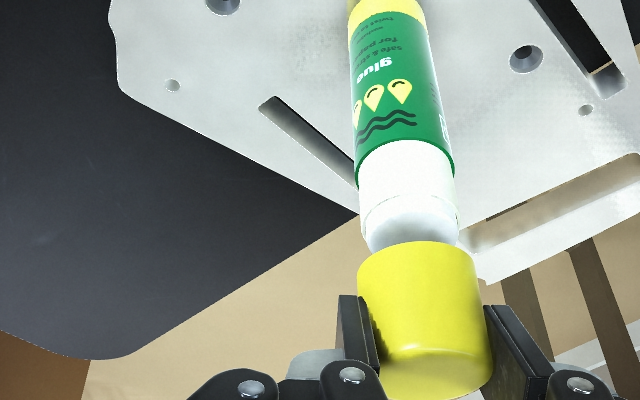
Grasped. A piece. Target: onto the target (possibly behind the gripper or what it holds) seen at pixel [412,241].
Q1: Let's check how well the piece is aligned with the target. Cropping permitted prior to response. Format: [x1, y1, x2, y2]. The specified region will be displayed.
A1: [210, 80, 520, 390]
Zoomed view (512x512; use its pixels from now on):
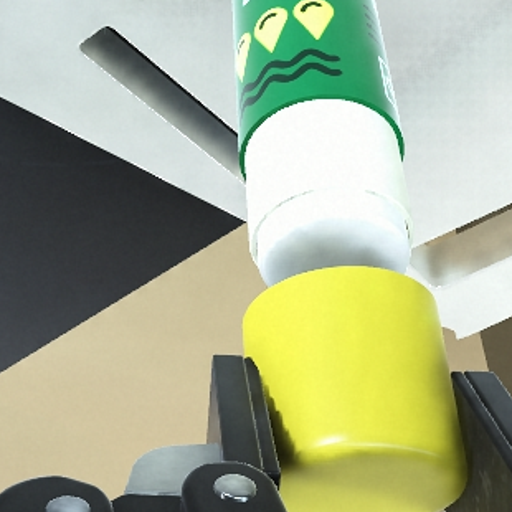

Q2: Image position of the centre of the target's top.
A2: [334, 266]

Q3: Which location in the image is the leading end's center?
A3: [339, 320]

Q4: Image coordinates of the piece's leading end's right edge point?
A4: [437, 310]

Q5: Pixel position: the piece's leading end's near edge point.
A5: [332, 265]

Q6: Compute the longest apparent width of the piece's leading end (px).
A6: 196 px

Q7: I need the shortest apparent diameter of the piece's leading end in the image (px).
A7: 104 px

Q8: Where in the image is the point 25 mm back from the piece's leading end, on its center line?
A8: [357, 466]

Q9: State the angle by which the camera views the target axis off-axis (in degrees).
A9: 50 deg

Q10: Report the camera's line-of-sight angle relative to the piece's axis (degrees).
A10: 58 deg

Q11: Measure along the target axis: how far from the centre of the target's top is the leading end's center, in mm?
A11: 6.9 mm

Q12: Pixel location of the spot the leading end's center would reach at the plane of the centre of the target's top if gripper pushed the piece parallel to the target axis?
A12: [335, 287]

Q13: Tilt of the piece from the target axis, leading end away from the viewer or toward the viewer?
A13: Toward

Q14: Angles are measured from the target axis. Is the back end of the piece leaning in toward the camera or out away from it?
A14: away

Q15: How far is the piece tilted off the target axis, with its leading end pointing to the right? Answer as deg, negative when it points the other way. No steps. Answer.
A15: 0

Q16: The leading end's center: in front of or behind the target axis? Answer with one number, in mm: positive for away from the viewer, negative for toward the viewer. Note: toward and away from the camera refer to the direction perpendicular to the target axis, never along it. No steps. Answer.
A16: 5.5

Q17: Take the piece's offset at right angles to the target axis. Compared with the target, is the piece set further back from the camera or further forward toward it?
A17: Further back
